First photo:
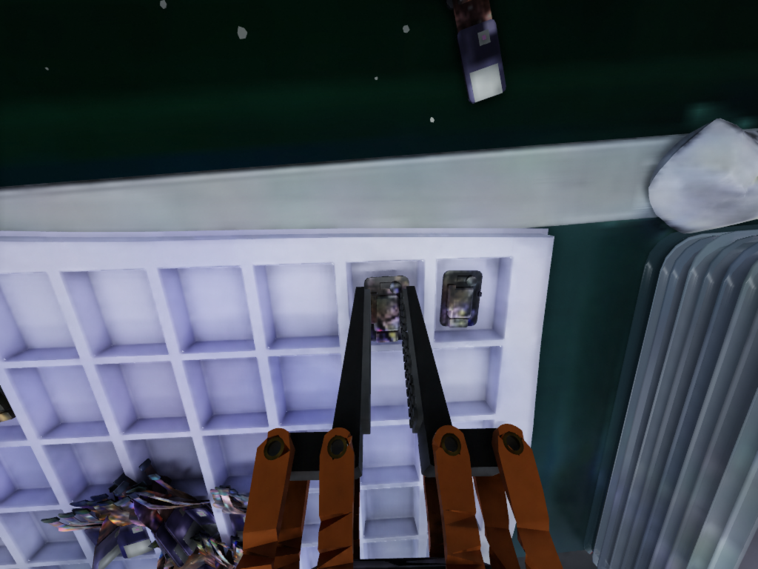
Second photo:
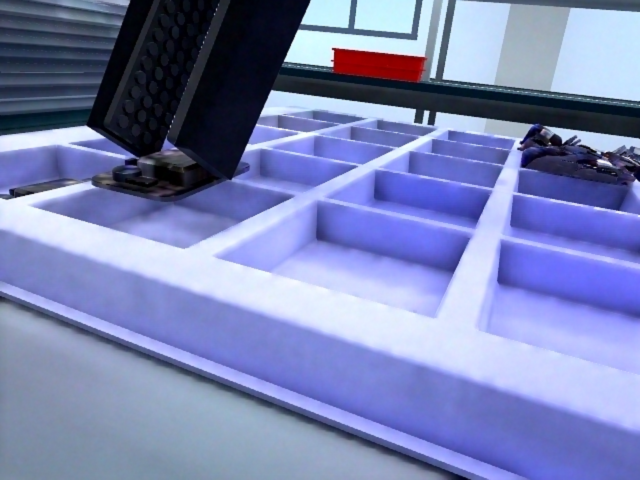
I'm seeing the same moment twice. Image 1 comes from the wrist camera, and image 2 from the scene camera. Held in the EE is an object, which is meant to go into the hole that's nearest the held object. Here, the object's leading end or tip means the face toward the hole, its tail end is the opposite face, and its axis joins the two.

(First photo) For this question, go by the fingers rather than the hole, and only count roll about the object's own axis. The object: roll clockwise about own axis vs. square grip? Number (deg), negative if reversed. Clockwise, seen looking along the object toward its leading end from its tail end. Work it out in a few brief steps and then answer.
Across its leading end, its midline runs from [365, 309] to [409, 307]
Square in the fingers, that would run from [365, 309] to [409, 308]
So it's rolled about 2° counterclockwise
Final answer: -2
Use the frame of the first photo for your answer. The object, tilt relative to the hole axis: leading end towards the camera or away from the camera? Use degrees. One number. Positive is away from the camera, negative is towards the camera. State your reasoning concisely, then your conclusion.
If it were straight, the object would be seen about 21° from end-on
It's seen about 18° from end-on
Its tail end leans 21 - 18 = 3° towards the camera, so its leading end points away from the camera
Final answer: 3
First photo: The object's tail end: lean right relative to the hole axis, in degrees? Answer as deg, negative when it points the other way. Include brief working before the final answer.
Leading end at [387, 308]
10 mm back along its center line: [388, 314]
If it were straight, that would be at [388, 315]
The difference has a component of 0.2 px right
At about 1.79 px/mm, that's 0.2 / 1.79 = 0.1 mm
Its tail end leans asin(0.1 / 10) = 1° that way, so its leading end points left
Final answer: 1
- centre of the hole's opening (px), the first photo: [386, 304]
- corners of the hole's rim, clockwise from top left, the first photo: [345, 262], [425, 259], [423, 343], [350, 346]
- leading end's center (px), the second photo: [177, 175]
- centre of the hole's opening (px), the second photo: [177, 199]
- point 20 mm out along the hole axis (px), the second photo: [177, 127]
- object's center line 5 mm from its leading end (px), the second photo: [176, 157]
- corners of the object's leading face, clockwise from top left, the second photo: [83, 183], [182, 154], [255, 168], [170, 204]
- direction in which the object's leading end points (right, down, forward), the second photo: [-0.08, 0.92, 0.39]
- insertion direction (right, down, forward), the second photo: [-0.10, 0.93, 0.34]
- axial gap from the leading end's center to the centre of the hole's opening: 6.8 mm
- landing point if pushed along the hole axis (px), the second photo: [177, 199]
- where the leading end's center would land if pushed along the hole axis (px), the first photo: [386, 304]
